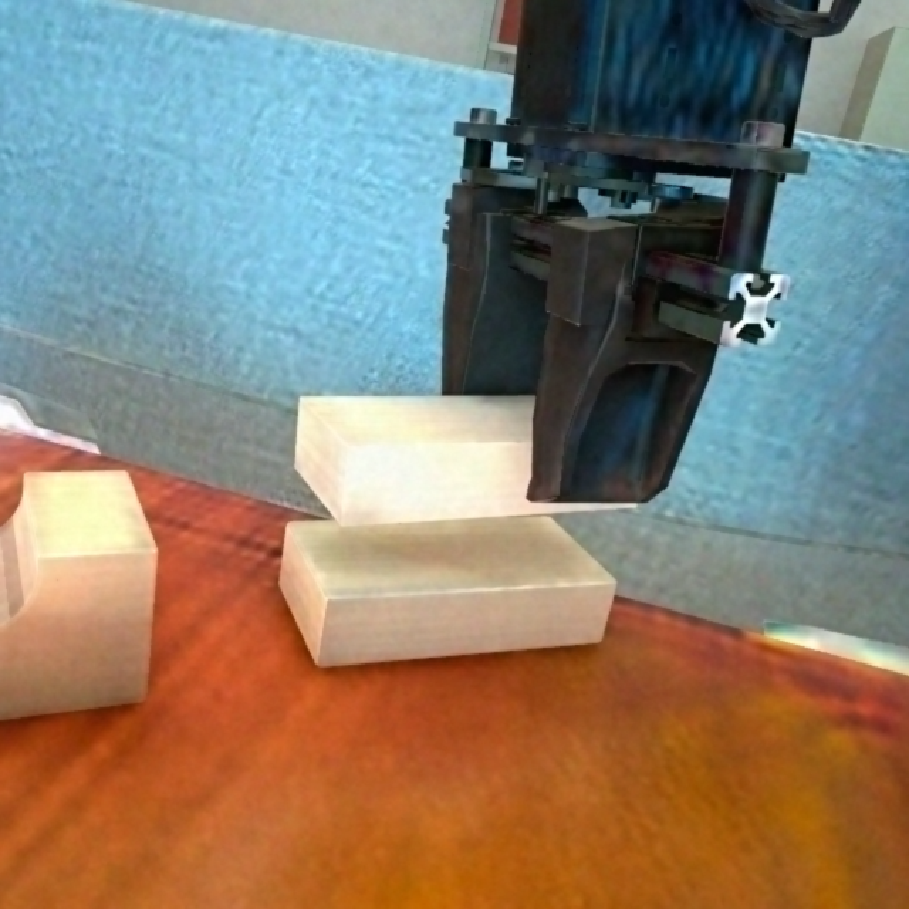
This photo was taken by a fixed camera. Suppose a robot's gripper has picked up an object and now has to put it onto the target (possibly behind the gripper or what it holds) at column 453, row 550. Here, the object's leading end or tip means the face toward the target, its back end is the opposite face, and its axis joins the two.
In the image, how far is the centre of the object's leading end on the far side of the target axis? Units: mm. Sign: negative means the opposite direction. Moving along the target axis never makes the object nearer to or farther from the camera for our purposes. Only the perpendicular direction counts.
0.1
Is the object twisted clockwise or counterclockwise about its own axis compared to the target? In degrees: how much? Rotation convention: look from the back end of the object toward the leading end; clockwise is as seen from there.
Counterclockwise, 1 degree
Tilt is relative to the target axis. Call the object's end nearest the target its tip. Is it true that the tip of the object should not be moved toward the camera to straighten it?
Yes
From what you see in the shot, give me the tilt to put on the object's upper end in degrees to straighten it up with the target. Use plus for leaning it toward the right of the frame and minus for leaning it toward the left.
4°
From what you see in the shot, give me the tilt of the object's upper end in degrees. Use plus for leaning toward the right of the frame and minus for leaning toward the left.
-4°
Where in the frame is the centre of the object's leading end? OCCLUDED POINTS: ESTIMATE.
(466, 488)
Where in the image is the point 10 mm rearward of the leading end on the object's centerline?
(472, 439)
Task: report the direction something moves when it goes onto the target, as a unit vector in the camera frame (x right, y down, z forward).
[-0.18, 0.92, 0.35]
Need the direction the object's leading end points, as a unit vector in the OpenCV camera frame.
[-0.12, 0.94, 0.31]
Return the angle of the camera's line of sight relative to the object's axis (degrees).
70 degrees
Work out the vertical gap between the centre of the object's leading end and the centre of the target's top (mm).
13.8 mm
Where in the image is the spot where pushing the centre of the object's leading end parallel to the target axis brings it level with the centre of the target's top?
(453, 550)
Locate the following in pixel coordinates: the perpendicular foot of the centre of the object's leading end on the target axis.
(466, 488)
